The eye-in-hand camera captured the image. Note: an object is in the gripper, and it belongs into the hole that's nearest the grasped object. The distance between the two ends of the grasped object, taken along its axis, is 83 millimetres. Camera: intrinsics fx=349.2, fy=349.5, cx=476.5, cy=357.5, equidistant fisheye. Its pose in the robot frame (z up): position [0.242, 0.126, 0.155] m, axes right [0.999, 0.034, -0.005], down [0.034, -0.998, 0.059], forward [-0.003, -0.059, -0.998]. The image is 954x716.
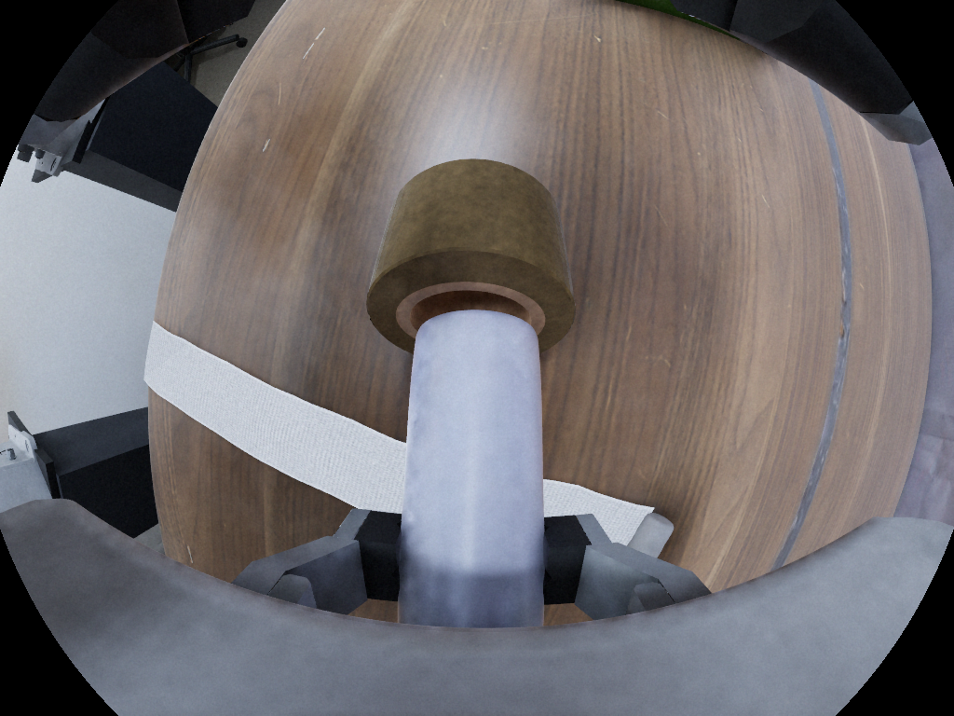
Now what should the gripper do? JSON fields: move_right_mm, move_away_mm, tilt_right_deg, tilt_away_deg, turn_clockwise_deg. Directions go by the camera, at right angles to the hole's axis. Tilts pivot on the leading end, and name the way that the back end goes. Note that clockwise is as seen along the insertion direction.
{"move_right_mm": -2.2, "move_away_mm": -0.6, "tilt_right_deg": -1, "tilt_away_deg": -1, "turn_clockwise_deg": 0}
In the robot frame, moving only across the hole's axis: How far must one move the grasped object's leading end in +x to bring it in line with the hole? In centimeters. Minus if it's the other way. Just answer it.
-0.22
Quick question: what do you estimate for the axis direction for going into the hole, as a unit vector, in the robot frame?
[0.00, 0.87, -0.49]
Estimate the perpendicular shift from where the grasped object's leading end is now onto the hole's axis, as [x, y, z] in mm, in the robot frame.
[-2.2, 0.3, 0.6]
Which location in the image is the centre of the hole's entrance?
[470, 322]
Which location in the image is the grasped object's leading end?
[477, 336]
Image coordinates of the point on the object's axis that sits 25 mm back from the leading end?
[475, 420]
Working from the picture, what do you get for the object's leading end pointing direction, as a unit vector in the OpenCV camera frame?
[0.02, -0.90, 0.43]
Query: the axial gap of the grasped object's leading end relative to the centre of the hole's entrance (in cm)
0.43
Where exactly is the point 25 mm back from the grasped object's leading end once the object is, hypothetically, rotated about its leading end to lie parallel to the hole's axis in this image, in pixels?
[474, 420]
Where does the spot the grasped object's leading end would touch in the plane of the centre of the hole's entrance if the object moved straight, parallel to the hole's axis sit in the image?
[477, 323]
